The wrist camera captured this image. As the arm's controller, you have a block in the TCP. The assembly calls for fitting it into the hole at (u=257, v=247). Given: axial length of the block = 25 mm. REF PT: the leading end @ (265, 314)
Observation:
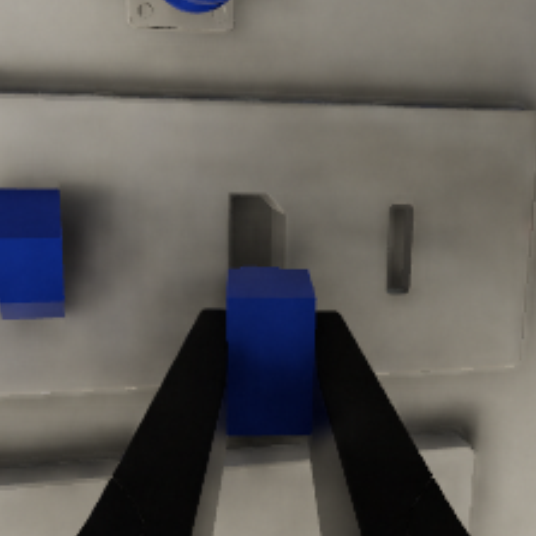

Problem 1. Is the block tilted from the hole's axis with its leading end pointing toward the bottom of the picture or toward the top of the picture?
up

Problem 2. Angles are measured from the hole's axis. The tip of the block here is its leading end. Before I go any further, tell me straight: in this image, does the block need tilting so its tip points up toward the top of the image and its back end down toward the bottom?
No

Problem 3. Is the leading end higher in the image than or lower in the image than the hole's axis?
lower

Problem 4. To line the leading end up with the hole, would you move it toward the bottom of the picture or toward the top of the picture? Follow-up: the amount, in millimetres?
9.8 mm up

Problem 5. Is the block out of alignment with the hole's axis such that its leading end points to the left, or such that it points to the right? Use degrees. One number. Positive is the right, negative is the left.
12

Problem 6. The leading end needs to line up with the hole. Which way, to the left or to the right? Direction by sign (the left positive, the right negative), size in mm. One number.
-0.9

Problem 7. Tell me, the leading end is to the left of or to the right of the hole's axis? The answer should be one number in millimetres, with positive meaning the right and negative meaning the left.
-0.9

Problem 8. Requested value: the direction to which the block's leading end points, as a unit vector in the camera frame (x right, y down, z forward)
[-0.09, -0.33, 0.94]

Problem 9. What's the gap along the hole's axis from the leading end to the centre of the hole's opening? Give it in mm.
9.6 mm

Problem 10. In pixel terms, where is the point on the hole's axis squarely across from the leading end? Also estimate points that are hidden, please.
(270, 256)

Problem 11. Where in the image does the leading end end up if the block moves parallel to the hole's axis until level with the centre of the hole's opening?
(253, 302)

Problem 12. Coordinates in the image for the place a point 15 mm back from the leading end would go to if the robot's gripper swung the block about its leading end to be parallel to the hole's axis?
(288, 336)
